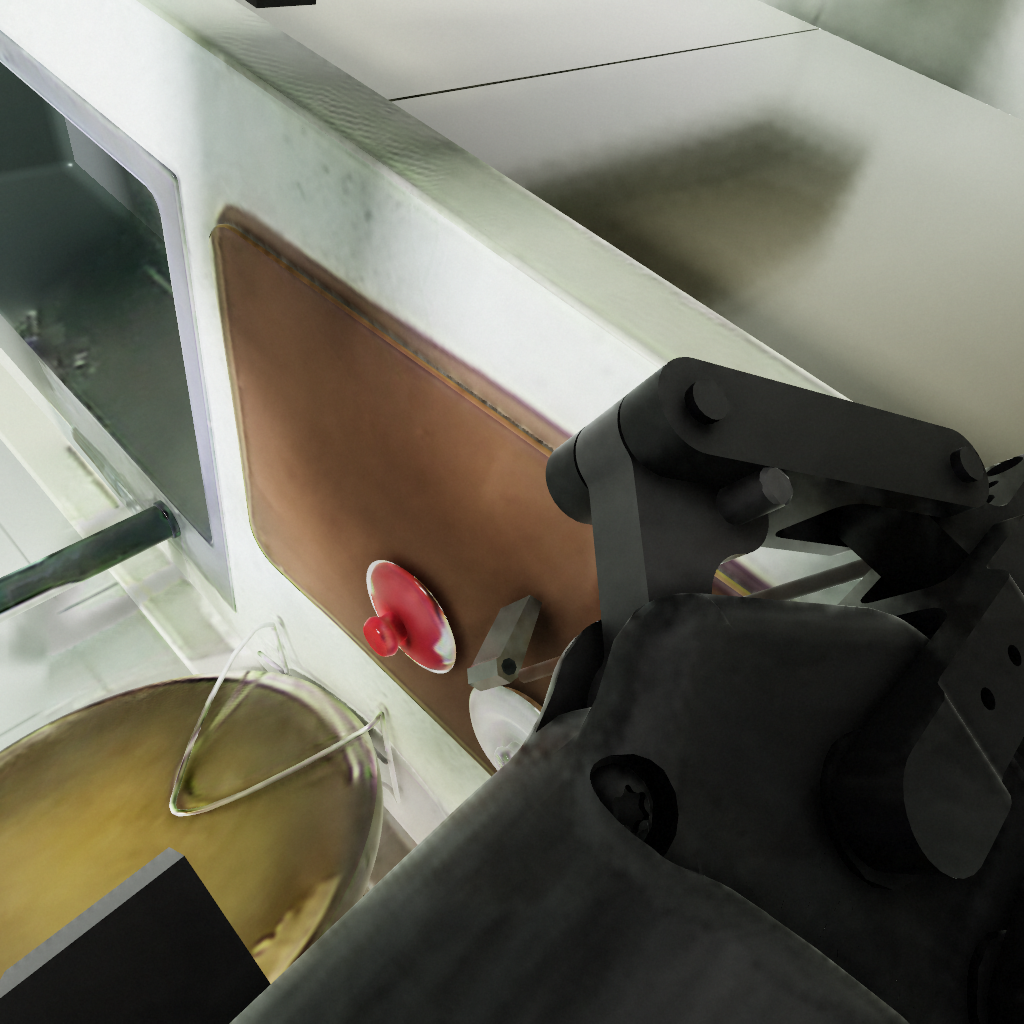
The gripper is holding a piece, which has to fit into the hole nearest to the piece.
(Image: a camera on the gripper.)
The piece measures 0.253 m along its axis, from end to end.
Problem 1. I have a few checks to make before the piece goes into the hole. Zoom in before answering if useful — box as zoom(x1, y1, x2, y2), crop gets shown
zoom(460, 660, 560, 760)
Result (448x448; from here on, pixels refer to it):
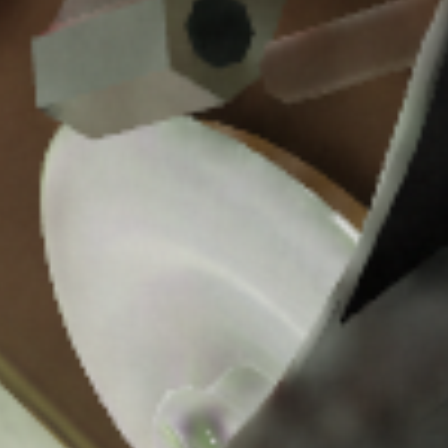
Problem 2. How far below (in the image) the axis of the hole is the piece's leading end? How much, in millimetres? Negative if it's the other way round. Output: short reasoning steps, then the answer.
Leading end at [278, 73], hole at [219, 29]
Gap along the axis ≈ 16.8 mm
Pushed straight in, it lands at [195, 97]
Its miss has a component of 57.3 px toward the bottom of the picture
Scale that way ≈ 10.16 px/mm
Offset = 57.3 / 10.16 = 5.6 mm
So: +5.6
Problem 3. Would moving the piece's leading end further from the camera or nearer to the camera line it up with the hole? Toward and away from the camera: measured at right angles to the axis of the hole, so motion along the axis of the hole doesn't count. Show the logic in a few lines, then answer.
Leading end at [278, 73], hole at [219, 29]
Gap along the axis ≈ 16.8 mm
Pushed straight in, it lands at [195, 97]
Its miss has a component of 42.5 px nearer to the camera
Scale that way ≈ 8.64 px/mm
Offset = 42.5 / 8.64 = 4.9 mm
So: further
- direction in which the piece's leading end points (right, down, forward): [-0.48, 0.34, 0.81]
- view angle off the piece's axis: 31°
